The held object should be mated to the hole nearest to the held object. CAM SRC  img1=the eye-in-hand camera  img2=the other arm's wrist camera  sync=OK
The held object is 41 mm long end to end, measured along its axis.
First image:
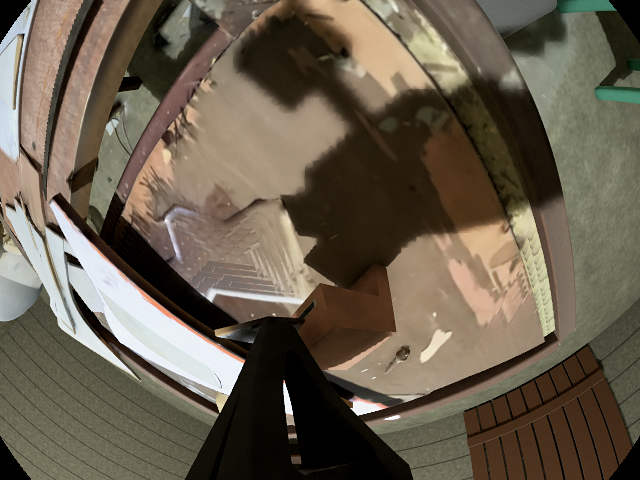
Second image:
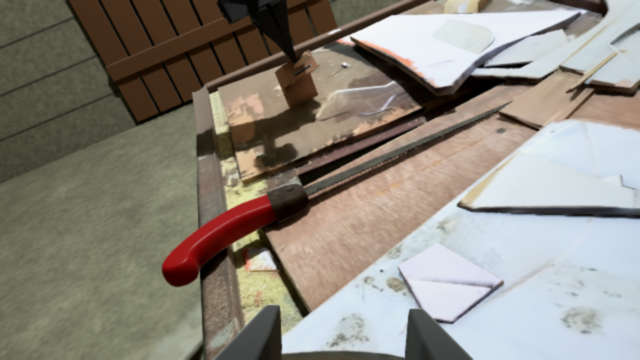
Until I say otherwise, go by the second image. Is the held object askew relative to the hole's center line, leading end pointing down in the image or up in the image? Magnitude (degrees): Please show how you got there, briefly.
Leading end at [299, 65]
30 mm back along its center line: [304, 56]
If it were straight, that would be at [306, 60]
The difference has a component of 4.5 px up in the image
At about 0.82 px/mm, that's 4.5 / 0.82 = 5.5 mm
Its back end leans asin(5.5 / 30) = 11° that way, so its leading end points down in the image
=> down, 11°
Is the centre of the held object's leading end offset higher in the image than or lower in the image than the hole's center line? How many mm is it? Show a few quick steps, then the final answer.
Leading end at [299, 65], hole at [302, 70]
Gap along the axis ≈ 2.2 mm
Pushed straight in, it lands at [299, 65]
Its miss has a component of 4.4 px up in the image
Scale that way ≈ 0.78 px/mm
Offset = 4.4 / 0.78 = 5.6 mm
=> higher, 5.6 mm
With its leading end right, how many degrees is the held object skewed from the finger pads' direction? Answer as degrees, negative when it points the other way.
-15
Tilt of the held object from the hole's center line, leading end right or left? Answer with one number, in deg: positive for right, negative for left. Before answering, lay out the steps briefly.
Leading end at [299, 65]
30 mm back along its center line: [304, 56]
If it were straight, that would be at [306, 60]
The difference has a component of 1.8 px left
At about 0.79 px/mm, that's 1.8 / 0.79 = 2.3 mm
Its back end leans asin(2.3 / 30) = 4° that way, so its leading end points right
=> 4
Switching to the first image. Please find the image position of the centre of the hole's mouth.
[300, 318]
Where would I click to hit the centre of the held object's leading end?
[299, 329]
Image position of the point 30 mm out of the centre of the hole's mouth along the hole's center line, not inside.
[243, 308]
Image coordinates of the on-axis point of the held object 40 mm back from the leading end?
[217, 334]
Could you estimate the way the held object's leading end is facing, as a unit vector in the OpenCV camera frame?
[0.77, 0.13, 0.63]
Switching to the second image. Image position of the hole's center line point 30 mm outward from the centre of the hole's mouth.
[308, 65]
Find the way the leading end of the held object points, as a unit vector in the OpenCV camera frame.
[-0.22, 0.18, 0.96]
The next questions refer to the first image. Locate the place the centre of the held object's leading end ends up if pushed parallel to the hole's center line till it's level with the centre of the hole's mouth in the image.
[303, 330]
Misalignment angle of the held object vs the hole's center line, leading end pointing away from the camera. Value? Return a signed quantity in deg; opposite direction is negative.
5
